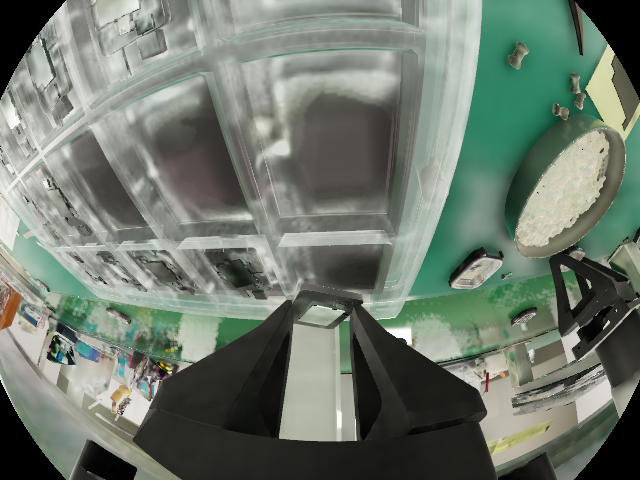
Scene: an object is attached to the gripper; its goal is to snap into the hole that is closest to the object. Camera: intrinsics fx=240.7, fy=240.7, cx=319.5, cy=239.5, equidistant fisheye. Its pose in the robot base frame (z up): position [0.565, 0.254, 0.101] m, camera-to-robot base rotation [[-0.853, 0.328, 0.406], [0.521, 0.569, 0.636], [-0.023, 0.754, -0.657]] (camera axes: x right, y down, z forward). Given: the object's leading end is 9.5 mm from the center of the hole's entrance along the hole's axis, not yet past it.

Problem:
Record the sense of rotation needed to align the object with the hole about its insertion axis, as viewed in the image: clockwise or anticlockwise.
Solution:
anticlockwise
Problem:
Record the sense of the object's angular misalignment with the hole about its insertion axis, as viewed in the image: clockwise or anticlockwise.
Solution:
clockwise
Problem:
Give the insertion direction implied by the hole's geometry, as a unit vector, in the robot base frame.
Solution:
[0.00, 0.00, -1.00]
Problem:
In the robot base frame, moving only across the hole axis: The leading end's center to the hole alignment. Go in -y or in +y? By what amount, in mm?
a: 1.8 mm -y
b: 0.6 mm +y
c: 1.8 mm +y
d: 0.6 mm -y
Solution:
c
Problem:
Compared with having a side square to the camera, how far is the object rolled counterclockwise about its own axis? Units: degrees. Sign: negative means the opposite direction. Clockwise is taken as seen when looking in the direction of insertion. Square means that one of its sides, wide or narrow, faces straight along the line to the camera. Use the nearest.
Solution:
-19
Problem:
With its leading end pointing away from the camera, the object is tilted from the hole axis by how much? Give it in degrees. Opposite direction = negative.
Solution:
+1
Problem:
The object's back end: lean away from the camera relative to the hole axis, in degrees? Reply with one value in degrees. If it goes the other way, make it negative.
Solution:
-1
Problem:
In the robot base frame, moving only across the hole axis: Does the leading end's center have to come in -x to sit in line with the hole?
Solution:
Yes
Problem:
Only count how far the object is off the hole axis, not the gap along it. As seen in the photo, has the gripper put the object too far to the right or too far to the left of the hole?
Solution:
It has put it too far to the left.
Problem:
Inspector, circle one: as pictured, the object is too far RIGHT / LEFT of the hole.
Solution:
Left
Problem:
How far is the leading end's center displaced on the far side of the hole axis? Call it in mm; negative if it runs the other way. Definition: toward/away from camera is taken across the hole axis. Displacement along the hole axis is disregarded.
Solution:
+2.7
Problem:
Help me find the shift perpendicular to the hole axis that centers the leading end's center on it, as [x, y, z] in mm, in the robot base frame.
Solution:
[-8.6, 1.8, 0.0]
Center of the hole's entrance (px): [337, 287]
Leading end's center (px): [320, 306]
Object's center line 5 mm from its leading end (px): [319, 316]
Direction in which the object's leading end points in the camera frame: [0.03, -0.74, 0.67]
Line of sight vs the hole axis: 60°
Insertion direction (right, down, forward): [0.02, -0.75, 0.66]
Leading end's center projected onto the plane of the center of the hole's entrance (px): [320, 289]
